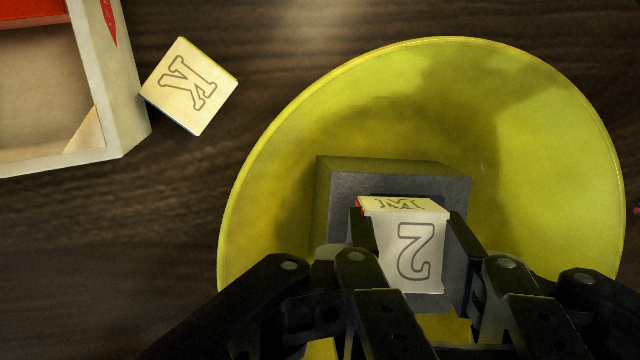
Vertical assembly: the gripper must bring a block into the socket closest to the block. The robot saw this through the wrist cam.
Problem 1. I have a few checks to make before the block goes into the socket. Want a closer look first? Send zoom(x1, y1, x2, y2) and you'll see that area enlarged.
zoom(280, 110, 500, 330)
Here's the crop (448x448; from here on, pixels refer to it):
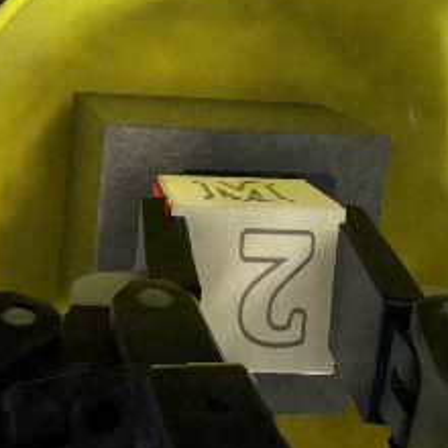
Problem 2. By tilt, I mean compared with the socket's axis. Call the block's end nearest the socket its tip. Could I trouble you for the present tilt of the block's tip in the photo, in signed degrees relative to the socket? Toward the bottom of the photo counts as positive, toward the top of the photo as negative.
+7.7°
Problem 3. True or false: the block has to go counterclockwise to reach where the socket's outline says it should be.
False.
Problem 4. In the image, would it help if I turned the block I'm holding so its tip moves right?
No
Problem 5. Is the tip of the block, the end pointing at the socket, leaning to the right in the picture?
Yes
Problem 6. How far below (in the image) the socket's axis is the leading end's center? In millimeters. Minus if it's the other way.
-5.6
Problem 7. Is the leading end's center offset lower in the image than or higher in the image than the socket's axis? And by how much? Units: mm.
Higher, 5.6 mm
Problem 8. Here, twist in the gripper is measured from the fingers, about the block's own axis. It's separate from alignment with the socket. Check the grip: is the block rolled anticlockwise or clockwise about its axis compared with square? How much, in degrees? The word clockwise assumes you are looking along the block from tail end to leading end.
Anticlockwise, 0.8 deg
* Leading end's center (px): (226, 248)
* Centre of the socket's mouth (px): (249, 248)
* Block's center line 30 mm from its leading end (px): (254, 286)
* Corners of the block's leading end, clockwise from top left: (152, 174), (307, 179), (299, 321), (146, 316)
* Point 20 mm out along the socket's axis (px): (286, 282)
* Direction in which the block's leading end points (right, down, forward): [0.00, -0.10, 0.99]
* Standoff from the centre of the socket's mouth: 12.9 mm
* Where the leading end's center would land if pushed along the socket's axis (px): (206, 228)
